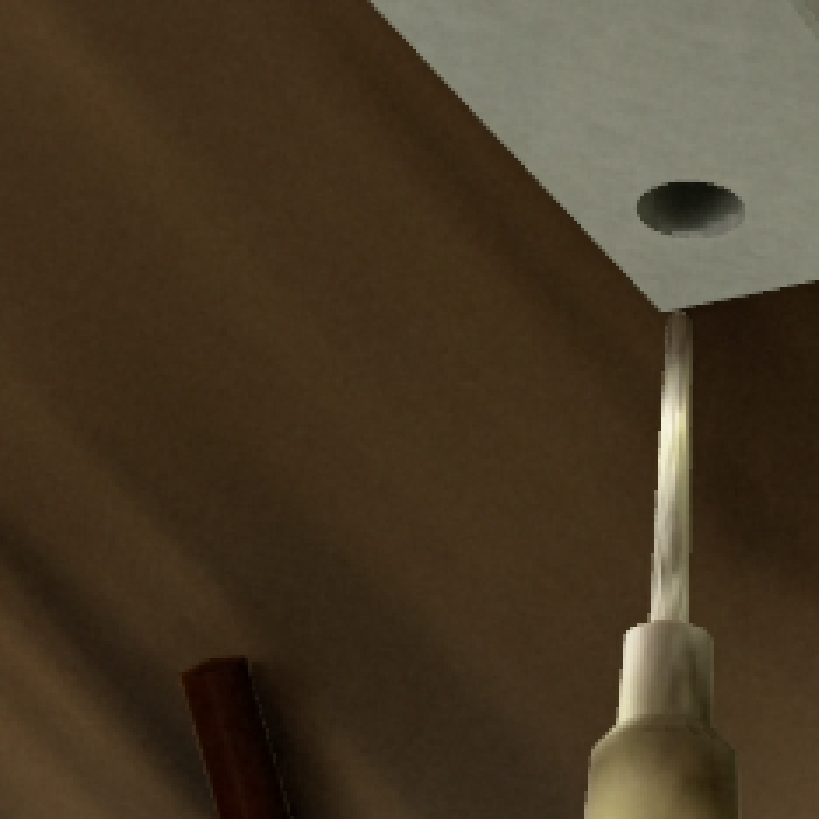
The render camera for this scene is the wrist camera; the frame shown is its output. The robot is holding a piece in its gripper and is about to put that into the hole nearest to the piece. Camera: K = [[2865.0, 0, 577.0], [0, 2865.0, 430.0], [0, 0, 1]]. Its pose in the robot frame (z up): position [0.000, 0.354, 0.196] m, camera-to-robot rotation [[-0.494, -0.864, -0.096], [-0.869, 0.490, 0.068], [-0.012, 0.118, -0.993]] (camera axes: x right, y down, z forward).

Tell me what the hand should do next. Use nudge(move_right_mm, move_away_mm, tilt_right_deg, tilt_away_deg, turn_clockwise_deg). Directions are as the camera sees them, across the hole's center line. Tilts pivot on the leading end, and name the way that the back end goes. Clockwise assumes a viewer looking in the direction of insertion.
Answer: nudge(0.4, 5.5, 0, -1, 0)

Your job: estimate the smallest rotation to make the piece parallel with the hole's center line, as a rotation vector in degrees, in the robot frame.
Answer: [1, 1, 0]

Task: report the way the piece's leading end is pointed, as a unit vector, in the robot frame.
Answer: [0.72, -0.45, -0.54]

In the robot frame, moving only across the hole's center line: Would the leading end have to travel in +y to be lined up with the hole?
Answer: Yes

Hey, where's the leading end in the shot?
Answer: [680, 308]

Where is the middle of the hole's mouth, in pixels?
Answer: [691, 210]

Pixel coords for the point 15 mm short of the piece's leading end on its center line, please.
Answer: [671, 603]

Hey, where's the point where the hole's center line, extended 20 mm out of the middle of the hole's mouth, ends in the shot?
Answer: [683, 574]

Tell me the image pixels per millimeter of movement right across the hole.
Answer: 19.9

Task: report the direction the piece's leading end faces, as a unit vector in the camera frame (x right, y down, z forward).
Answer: [0.04, -0.90, 0.43]

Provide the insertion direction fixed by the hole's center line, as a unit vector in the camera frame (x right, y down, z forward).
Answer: [0.04, -0.89, 0.45]

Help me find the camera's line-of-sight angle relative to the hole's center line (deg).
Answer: 58.9

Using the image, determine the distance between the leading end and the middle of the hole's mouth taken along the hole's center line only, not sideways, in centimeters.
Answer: 0.9

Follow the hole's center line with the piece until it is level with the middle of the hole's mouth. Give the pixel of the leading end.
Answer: [683, 150]
